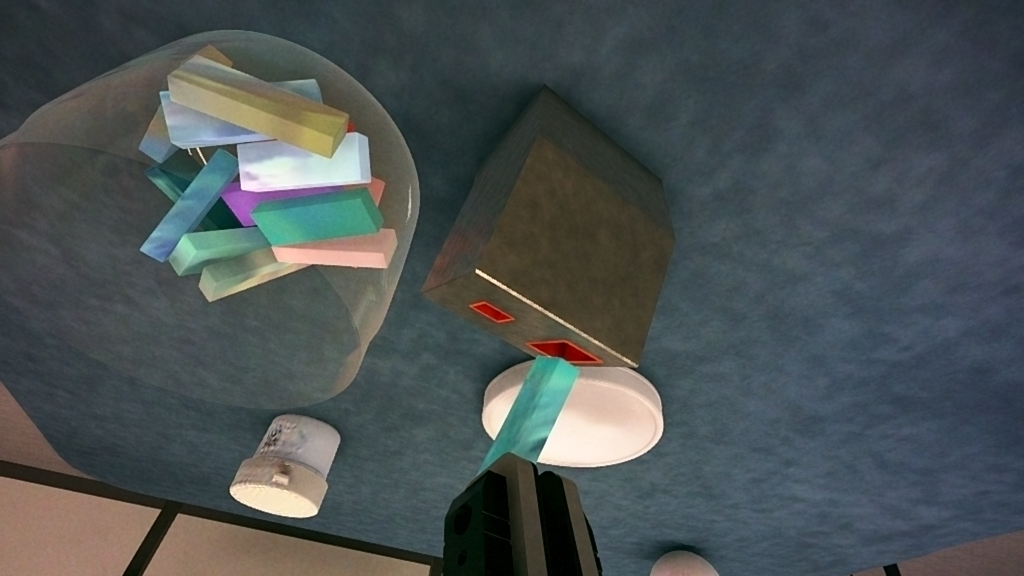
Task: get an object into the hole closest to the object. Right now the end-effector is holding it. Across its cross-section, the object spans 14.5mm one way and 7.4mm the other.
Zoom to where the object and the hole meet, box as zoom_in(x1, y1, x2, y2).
zoom_in(480, 320, 660, 500)
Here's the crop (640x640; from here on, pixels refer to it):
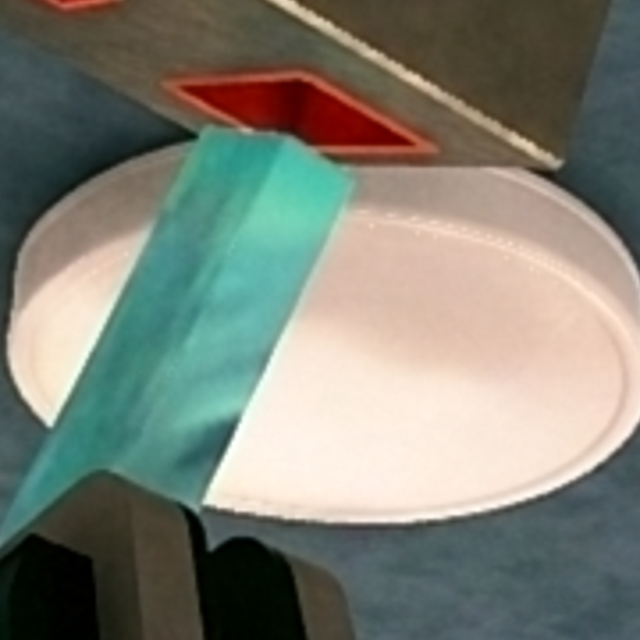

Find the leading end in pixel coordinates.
(278, 149)

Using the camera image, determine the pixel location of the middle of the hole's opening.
(292, 115)

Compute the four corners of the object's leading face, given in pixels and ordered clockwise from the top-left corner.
(203, 122), (288, 132), (360, 178), (270, 164)

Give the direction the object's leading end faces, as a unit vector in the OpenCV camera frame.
[0.46, -0.84, 0.28]

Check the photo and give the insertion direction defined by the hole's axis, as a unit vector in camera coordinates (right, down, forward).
[0.37, -0.87, 0.34]

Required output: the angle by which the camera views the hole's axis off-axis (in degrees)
75.3

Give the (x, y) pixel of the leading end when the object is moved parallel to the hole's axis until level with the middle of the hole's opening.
(294, 106)

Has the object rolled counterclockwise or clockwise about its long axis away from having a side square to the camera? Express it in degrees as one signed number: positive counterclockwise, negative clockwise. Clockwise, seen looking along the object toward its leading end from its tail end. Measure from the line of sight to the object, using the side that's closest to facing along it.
-27.6

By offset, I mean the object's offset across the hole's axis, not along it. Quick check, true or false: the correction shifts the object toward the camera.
False

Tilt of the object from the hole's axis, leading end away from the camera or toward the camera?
toward
